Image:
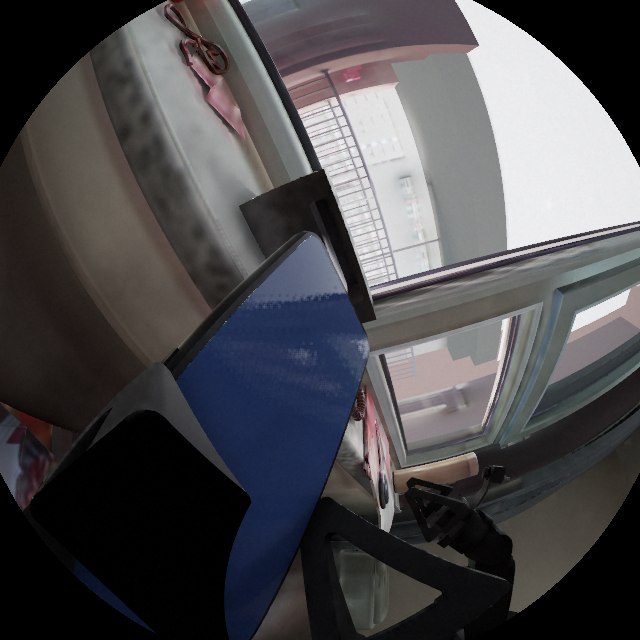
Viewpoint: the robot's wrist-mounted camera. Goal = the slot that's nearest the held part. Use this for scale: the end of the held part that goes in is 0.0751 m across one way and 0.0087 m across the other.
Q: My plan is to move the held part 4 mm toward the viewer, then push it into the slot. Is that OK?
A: Not yet. Tilt the held part's back end 16.9° to the right and 3.3° toward the viewer, pivoting on its leading end. Twist it 5.6° clockwise, as seen from its back end. Then make that move, and slide it straight in.
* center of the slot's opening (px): [339, 255]
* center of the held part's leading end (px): [341, 293]
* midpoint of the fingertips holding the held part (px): [251, 470]
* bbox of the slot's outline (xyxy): [310, 197, 362, 303]
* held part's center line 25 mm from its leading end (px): [324, 325]
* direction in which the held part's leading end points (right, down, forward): [0.34, -0.62, 0.70]
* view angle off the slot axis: 22.0°
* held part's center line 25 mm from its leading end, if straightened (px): [341, 324]
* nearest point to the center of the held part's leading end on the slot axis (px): [339, 287]
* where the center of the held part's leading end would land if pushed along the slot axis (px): [340, 260]
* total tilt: 17.2°
